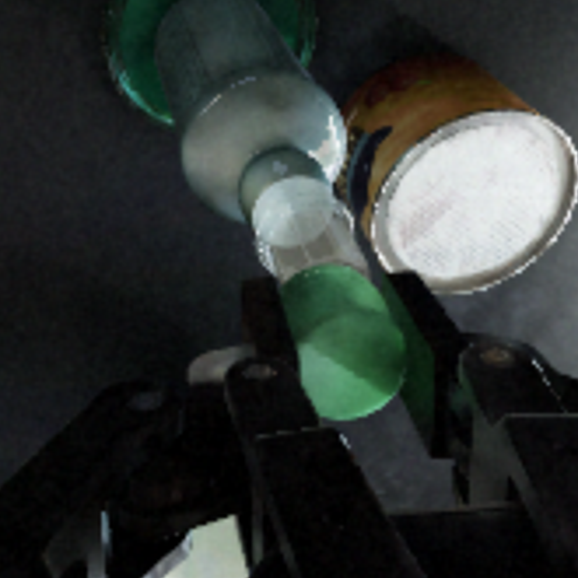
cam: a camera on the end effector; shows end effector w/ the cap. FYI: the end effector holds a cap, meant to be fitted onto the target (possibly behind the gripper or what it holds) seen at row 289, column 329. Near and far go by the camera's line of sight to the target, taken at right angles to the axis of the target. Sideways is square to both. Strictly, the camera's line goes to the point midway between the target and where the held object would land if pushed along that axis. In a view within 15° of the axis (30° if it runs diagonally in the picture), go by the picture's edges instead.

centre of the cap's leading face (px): [324, 315]
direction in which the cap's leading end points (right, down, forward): [-0.05, -0.30, 0.95]
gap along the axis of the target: 8 mm
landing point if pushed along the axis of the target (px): [314, 294]

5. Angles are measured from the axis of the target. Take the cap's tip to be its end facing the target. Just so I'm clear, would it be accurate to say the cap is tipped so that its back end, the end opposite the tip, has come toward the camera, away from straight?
Yes
